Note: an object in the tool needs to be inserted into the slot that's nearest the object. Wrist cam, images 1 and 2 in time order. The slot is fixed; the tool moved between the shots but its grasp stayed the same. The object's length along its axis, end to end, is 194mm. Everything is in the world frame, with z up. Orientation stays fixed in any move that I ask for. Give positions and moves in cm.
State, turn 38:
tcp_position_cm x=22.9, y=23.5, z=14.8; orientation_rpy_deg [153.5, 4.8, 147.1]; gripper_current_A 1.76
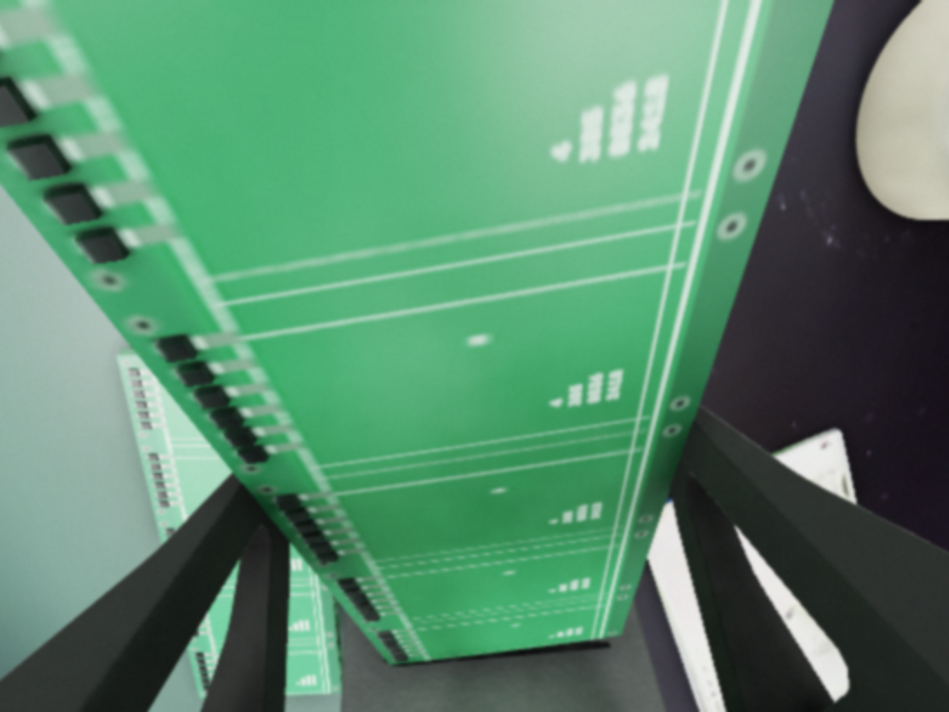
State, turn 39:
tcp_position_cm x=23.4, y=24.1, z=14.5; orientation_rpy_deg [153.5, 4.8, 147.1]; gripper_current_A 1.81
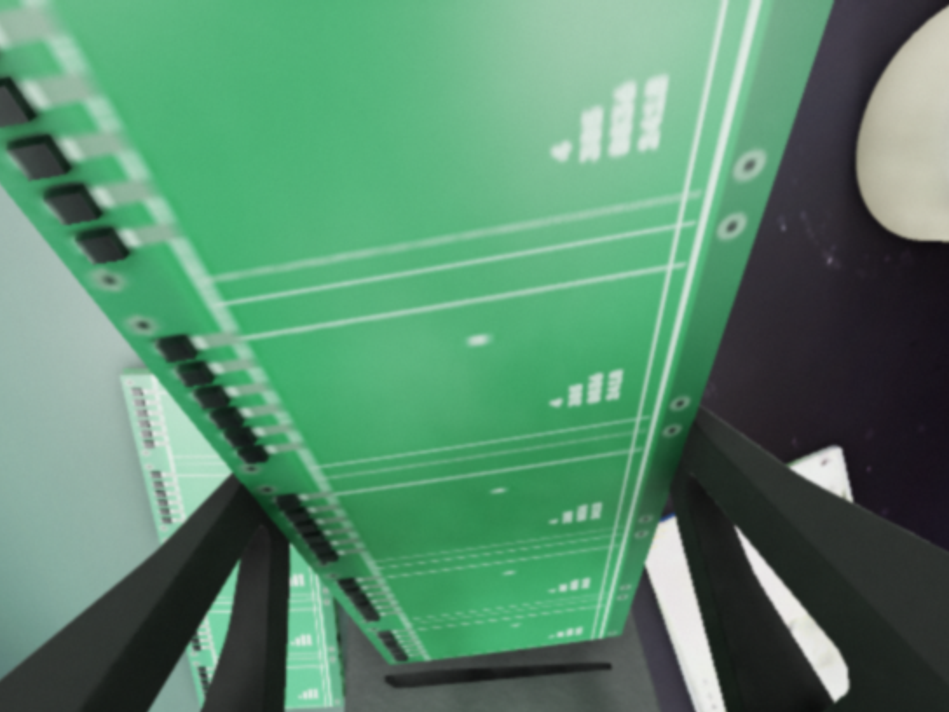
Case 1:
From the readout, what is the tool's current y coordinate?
24.1
